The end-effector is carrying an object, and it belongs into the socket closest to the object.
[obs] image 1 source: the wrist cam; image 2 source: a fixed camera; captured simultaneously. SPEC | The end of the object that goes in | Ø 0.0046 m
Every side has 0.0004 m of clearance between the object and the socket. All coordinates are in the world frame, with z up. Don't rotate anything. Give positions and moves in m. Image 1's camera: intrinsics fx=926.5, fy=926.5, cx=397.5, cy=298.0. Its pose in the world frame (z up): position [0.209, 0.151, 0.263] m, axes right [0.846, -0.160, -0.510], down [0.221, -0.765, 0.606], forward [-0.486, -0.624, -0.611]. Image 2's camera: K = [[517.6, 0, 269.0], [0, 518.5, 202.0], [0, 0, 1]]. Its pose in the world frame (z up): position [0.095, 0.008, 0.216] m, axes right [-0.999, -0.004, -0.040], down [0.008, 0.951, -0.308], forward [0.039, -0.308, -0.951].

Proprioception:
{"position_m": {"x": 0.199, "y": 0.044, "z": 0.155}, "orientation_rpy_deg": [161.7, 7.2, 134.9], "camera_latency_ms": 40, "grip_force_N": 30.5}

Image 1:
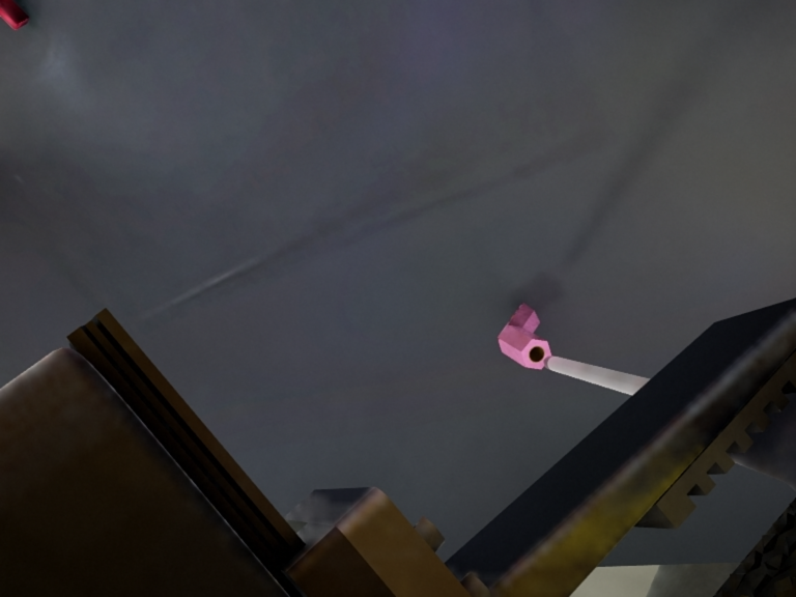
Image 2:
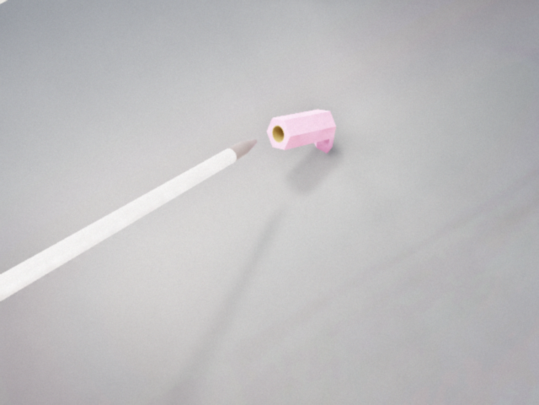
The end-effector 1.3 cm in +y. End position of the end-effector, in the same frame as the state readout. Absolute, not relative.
{"x": 0.199, "y": 0.057, "z": 0.155}

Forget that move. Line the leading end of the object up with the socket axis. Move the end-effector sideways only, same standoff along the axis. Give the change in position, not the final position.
{"x": 0.001, "y": -0.001, "z": -0.001}
